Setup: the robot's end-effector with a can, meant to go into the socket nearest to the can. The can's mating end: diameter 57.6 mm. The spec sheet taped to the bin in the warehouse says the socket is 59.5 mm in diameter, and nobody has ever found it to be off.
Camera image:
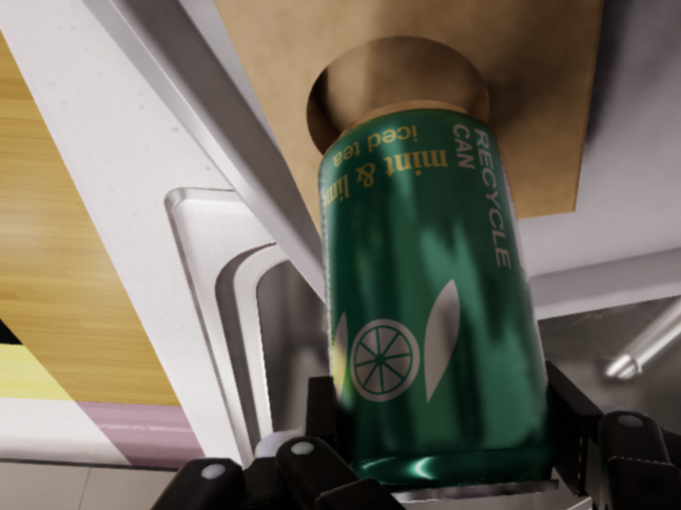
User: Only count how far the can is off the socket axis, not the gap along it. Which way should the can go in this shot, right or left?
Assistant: It should go left.
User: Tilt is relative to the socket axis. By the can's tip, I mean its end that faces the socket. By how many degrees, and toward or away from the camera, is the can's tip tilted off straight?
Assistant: 14.1 degrees, toward the camera.
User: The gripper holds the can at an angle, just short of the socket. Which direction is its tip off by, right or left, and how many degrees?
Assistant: Left, 4.8 degrees
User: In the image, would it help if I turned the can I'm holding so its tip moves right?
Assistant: Yes
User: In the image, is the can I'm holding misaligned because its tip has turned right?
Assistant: No
